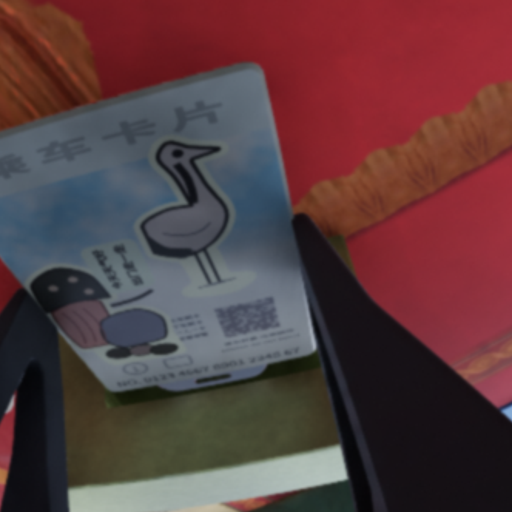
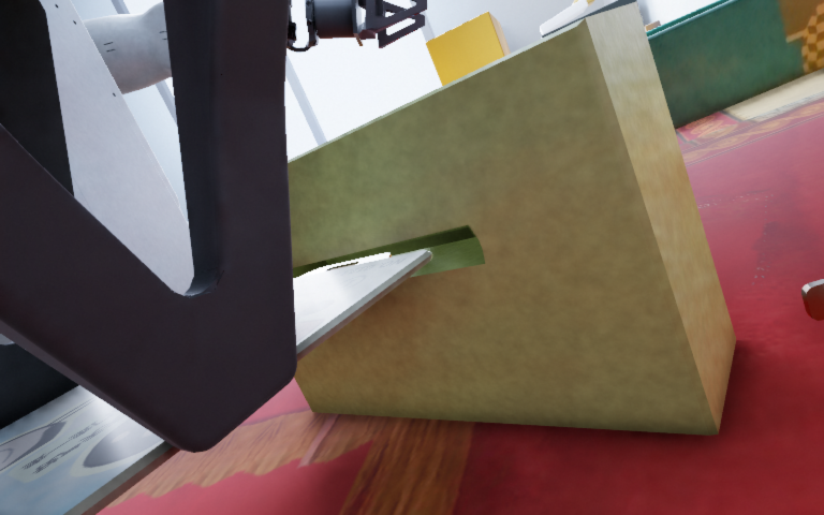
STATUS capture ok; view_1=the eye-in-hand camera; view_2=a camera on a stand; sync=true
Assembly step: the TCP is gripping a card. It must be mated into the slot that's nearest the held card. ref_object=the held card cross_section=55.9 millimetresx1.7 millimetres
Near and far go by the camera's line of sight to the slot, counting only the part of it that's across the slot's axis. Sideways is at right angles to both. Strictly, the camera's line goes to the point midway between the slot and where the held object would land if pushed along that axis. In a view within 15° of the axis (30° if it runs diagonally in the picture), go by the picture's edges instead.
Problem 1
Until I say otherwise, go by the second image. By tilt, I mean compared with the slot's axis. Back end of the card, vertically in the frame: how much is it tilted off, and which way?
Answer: 2°, up
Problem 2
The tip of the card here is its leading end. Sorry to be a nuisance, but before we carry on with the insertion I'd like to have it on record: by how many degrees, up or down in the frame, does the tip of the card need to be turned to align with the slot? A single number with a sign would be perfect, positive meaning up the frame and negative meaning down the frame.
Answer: +2°
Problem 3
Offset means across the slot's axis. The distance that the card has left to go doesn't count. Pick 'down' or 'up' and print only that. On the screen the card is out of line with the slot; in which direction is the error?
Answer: up
